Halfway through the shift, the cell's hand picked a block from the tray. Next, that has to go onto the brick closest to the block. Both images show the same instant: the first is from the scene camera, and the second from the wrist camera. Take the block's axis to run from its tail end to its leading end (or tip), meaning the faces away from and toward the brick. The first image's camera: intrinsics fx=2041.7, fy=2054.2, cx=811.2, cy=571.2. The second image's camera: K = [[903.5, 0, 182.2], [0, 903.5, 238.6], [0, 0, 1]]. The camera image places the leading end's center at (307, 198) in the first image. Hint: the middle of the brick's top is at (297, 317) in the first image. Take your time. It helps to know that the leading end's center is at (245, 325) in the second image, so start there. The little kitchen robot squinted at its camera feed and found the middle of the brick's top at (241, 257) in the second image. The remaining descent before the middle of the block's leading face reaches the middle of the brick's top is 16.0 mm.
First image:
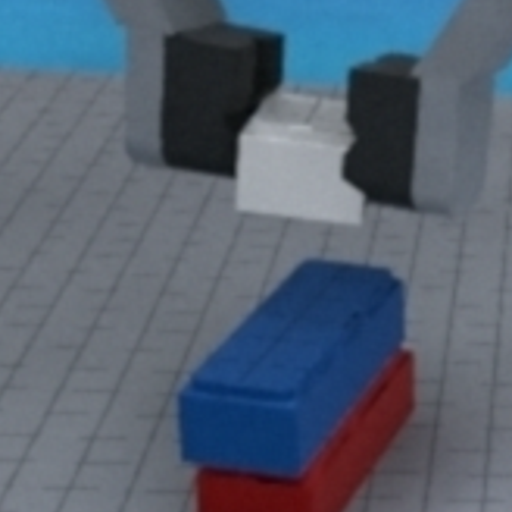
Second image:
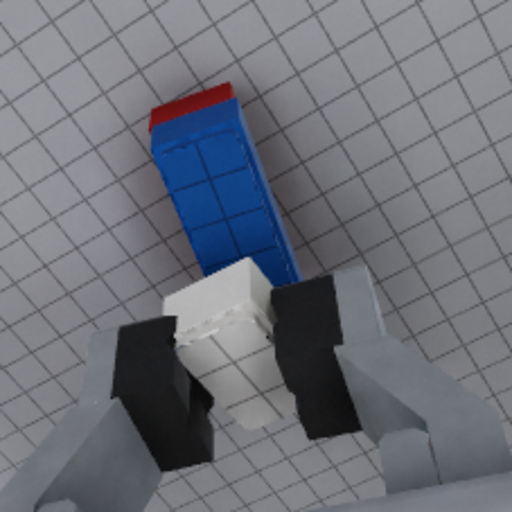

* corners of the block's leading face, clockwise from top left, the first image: (258, 172), (374, 186), (361, 225), (235, 210)
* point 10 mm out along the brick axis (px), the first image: (295, 248)
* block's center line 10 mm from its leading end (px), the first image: (312, 123)
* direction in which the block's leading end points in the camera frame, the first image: [-0.15, 0.92, 0.36]
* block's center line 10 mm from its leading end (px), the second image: (247, 370)
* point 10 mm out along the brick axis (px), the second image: (243, 288)
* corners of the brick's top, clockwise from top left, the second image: (155, 156), (235, 129), (317, 346), (245, 367)
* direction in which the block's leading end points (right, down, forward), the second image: [0.03, -0.61, 0.79]
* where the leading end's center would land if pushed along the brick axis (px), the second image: (242, 272)
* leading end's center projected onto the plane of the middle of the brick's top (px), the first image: (311, 310)
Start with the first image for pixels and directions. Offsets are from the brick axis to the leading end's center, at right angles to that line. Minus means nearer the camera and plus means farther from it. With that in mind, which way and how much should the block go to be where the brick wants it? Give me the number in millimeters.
-3 mm
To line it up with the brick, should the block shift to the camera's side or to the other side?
the camera's side
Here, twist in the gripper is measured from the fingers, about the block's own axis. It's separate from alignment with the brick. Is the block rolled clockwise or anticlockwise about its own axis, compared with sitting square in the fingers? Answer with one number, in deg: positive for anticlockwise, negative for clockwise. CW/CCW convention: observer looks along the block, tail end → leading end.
14
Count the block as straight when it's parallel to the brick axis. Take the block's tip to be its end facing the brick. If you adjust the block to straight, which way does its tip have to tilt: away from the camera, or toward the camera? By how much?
Away from the camera, 6 degrees
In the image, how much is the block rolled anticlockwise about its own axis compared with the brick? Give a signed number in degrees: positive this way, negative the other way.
13
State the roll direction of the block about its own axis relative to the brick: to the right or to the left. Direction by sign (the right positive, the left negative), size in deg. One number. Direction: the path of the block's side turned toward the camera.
13
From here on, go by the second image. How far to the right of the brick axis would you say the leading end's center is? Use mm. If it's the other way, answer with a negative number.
0
